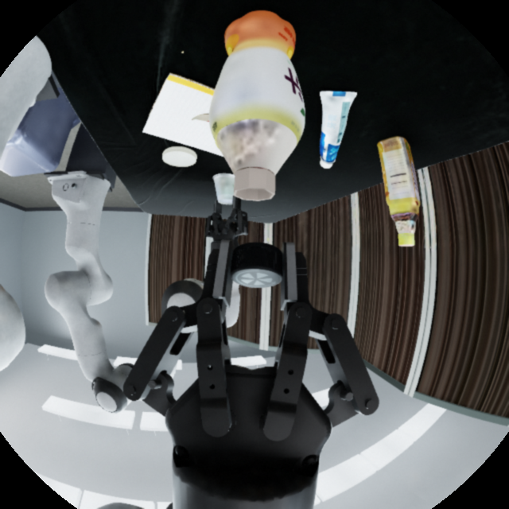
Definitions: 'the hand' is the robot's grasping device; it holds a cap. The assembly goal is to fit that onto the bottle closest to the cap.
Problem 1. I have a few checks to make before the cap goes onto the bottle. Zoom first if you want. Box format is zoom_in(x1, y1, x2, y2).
zoom_in(180, 160, 340, 320)
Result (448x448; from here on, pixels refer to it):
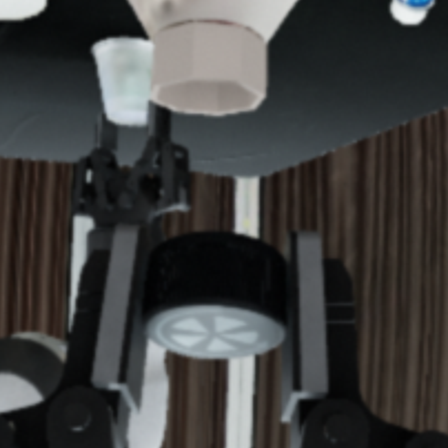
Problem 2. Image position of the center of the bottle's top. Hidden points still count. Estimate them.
(206, 97)
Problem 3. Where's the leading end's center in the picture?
(216, 268)
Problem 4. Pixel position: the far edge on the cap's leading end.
(214, 299)
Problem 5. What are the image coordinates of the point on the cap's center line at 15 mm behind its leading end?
(214, 330)
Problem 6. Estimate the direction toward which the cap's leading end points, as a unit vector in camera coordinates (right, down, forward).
[0.05, -0.87, 0.49]
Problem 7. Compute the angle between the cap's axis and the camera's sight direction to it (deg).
61°
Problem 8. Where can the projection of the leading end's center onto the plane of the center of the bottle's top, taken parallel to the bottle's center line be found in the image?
(222, 111)
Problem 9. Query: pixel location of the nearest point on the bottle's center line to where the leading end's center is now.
(200, 266)
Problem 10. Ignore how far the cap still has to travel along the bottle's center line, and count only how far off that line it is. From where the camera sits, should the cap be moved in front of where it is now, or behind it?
in front
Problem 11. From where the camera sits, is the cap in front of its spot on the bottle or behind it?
behind
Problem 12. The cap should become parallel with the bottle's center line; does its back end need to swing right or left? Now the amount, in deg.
right, 1°
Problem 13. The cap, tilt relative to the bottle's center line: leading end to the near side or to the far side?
far side
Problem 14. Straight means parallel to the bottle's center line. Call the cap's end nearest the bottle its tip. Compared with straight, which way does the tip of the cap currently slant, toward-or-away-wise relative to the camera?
Away from the camera
